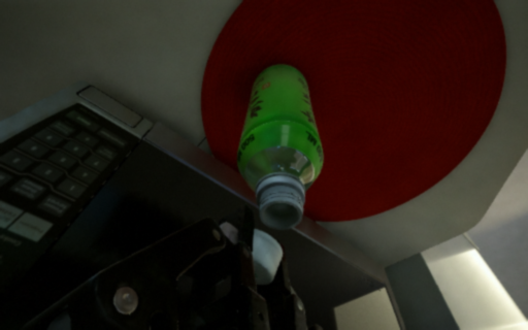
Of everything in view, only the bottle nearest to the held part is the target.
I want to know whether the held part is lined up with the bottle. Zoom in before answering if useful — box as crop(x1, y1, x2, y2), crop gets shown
crop(200, 180, 330, 310)
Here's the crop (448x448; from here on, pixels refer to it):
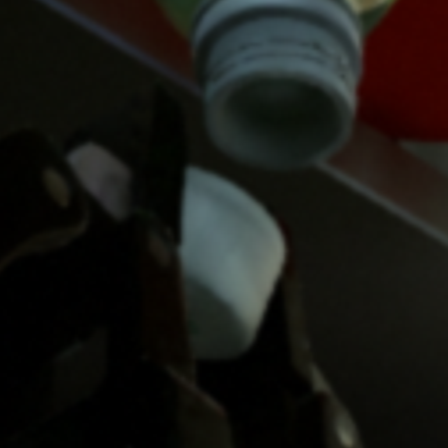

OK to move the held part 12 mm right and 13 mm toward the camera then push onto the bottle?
No. Tilt the held part's back end 19° right and 5° toward the camera, pivoting on its leading end. Then make that move, and slide it straight on.

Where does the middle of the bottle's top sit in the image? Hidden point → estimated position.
(278, 122)

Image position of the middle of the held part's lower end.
(203, 218)

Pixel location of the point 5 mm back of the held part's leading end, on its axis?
(192, 243)

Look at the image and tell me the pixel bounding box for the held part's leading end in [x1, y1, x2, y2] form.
[124, 159, 287, 272]

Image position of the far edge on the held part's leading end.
(206, 264)

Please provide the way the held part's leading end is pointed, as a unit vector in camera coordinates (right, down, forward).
[0.37, -0.61, 0.70]

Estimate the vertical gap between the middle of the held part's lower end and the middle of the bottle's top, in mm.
10 mm

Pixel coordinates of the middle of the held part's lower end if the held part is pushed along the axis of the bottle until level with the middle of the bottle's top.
(207, 171)
